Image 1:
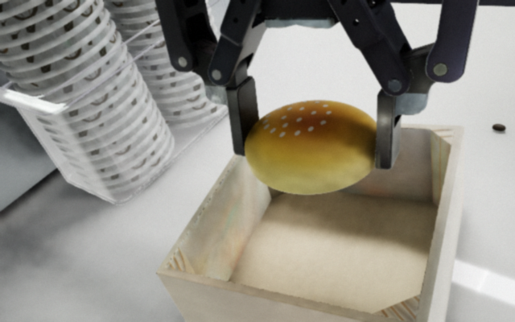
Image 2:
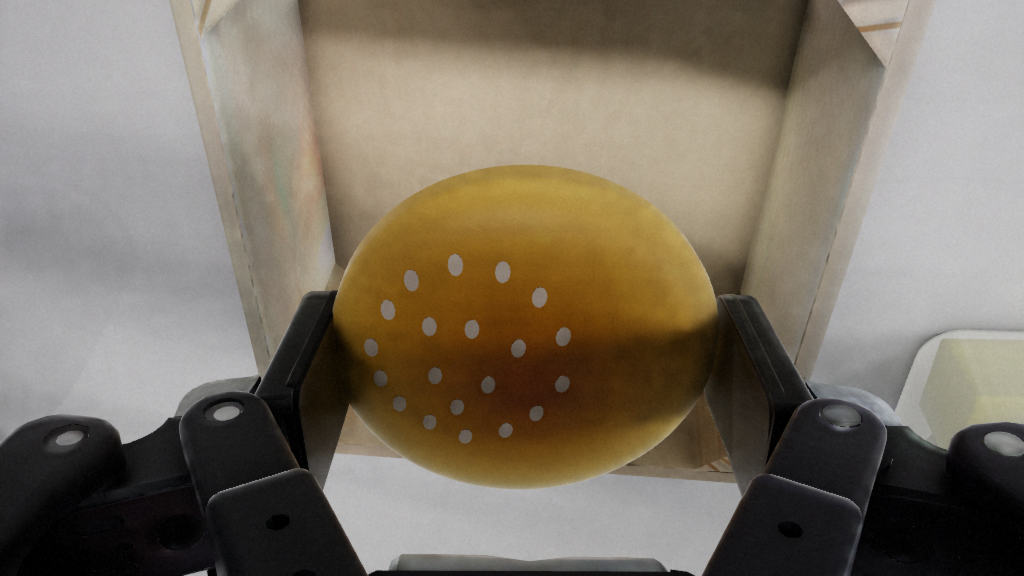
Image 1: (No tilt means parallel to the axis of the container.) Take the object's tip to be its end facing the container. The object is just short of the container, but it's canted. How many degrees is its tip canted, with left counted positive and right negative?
+6°
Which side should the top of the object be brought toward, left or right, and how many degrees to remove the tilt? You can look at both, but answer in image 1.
Left, 6°
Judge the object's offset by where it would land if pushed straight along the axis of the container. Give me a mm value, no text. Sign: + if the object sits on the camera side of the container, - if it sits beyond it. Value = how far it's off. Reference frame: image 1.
-5.1
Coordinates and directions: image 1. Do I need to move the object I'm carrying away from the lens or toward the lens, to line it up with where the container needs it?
I need to move it toward the lens.
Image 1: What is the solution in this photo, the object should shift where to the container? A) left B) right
A
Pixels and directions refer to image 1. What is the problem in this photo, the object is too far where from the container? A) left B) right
B
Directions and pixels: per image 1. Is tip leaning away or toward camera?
toward
